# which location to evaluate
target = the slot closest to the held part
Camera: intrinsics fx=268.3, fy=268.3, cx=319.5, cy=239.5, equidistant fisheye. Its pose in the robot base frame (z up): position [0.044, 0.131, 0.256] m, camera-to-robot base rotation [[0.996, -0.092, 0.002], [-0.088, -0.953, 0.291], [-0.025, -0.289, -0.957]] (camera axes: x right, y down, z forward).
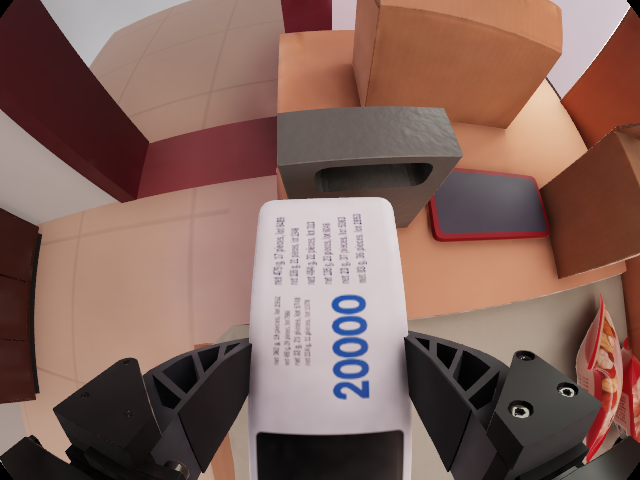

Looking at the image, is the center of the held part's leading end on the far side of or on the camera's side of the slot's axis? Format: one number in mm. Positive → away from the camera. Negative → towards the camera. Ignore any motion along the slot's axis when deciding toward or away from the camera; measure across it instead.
-7.7
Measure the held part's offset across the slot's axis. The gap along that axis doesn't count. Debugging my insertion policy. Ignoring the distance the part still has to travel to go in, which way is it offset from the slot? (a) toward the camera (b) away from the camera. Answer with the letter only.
a
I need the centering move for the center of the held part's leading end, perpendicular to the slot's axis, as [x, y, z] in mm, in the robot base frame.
[29.8, 0.0, -3.3]
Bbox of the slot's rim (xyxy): [314, 163, 433, 192]
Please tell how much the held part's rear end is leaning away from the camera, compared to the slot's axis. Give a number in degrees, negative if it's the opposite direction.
-9
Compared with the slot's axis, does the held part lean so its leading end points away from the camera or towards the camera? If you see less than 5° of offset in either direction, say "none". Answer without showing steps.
Away
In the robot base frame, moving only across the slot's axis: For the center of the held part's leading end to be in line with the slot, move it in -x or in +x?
+x
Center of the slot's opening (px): (374, 177)
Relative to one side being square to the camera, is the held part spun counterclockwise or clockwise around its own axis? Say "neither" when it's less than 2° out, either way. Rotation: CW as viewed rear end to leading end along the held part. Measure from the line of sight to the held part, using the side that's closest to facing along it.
neither
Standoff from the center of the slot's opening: 17.2 mm
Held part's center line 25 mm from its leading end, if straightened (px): (330, 252)
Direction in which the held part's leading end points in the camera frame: [-0.01, -0.90, 0.43]
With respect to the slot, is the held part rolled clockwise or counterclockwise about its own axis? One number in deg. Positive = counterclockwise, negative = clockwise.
0
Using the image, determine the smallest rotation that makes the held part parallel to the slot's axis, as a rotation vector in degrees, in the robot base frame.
[9, 0, 4]
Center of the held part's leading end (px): (325, 206)
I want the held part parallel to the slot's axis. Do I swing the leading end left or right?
Left
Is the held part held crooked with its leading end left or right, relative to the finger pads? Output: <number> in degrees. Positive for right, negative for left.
0
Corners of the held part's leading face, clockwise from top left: (265, 198), (385, 194), (379, 214), (272, 218)
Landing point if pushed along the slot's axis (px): (322, 178)
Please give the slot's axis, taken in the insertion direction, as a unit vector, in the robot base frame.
[0.00, 1.00, 0.00]
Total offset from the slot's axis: 30.0 mm
